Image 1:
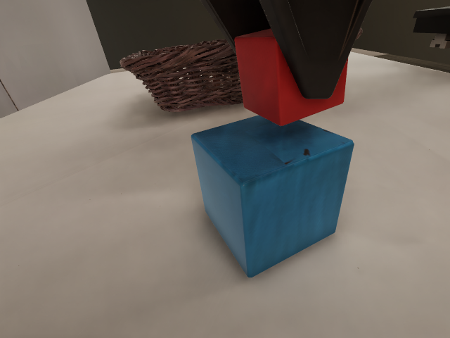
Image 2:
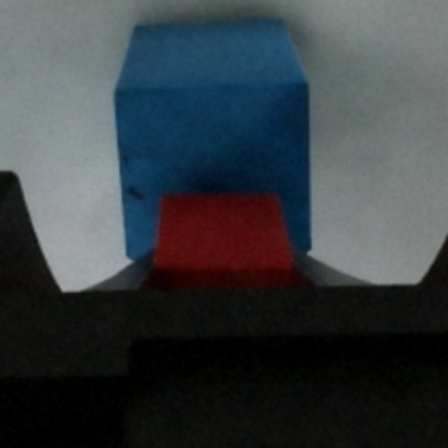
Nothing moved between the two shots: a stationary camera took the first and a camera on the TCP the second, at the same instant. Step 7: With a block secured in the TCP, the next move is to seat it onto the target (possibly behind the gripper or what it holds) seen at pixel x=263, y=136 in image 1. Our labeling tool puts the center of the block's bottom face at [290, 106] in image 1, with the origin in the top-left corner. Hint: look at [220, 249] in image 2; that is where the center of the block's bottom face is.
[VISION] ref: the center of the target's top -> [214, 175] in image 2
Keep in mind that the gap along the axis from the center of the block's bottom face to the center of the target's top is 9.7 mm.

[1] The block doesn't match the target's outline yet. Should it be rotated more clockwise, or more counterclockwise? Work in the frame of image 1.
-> It should be rotated more counterclockwise.

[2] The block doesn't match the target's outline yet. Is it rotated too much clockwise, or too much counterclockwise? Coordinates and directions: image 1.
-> It's rotated too much clockwise.

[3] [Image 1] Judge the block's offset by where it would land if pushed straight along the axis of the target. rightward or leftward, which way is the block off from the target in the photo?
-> rightward

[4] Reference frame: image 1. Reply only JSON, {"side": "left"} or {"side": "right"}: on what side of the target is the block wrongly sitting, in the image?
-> {"side": "right"}

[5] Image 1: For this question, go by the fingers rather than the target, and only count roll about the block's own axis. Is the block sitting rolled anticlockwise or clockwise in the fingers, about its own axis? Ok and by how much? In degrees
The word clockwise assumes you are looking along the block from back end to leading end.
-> 1 degree clockwise

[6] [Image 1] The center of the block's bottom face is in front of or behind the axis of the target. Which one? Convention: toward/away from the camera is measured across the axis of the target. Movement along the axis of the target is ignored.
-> Behind

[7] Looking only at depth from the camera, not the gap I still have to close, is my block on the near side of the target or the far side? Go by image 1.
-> It's on the far side.

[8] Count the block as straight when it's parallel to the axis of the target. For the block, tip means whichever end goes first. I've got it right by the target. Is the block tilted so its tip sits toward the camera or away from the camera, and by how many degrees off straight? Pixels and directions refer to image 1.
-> Tip away from the camera, 2°

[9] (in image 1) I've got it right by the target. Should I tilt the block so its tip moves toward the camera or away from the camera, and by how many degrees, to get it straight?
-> Tip toward the camera, 2°

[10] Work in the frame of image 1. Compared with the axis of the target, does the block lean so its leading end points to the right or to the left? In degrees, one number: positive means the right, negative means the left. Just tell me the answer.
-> 3

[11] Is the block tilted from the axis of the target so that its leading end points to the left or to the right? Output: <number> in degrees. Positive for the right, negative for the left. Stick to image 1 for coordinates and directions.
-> 3
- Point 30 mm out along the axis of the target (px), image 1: [261, 58]
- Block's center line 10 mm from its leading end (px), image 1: [289, 81]
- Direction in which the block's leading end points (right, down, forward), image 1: [0.17, 0.82, 0.55]
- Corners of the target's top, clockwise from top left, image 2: [111, 90], [309, 81], [312, 256], [125, 263]
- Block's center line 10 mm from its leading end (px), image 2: [221, 275]
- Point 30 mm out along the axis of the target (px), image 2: [218, 256]
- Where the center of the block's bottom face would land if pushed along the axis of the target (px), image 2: [218, 223]
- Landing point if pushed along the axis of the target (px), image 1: [289, 127]
